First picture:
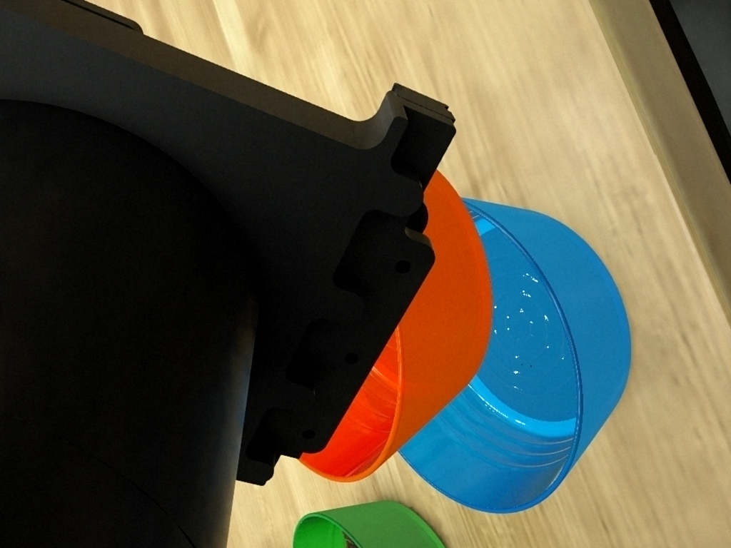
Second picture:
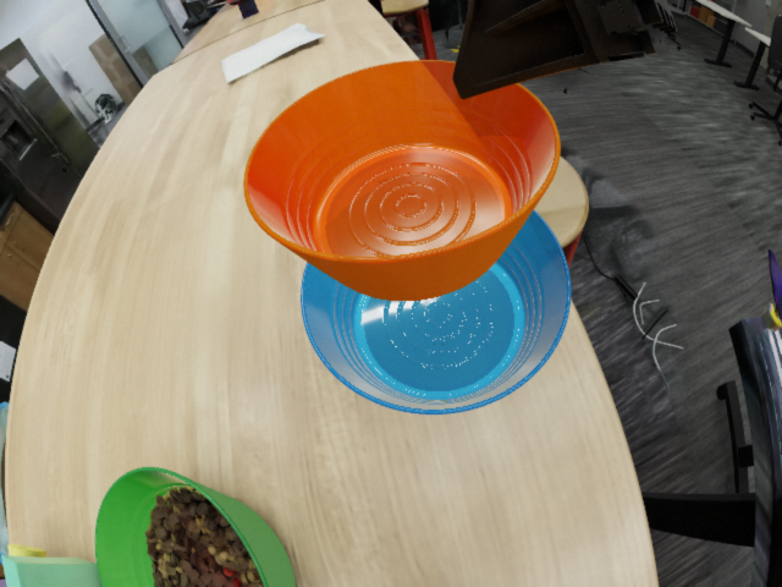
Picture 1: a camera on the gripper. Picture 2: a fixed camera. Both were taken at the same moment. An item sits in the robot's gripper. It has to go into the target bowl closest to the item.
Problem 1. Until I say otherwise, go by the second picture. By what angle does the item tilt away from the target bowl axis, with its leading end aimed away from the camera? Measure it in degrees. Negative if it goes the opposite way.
1

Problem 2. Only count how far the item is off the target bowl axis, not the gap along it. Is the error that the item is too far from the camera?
Yes

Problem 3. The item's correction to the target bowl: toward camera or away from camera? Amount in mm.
Toward camera, 32 mm.

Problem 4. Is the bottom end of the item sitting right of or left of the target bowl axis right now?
Left
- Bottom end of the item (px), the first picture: (399, 276)
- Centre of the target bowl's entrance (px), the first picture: (440, 354)
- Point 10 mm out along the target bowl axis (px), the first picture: (420, 362)
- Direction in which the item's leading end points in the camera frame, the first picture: [0.80, -0.22, 0.56]
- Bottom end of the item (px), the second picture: (411, 210)
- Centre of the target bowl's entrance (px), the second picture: (433, 270)
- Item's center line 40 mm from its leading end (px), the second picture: (397, 143)
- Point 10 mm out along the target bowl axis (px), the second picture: (432, 257)
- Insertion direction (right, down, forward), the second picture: [0.16, 0.47, 0.87]
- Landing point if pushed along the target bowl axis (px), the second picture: (412, 216)
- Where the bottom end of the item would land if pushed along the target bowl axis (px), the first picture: (408, 273)

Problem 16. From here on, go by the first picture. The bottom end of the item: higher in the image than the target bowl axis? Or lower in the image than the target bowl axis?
Higher

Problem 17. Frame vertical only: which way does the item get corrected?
Toward the bottom

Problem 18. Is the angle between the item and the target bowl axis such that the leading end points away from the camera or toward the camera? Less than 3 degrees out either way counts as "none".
none
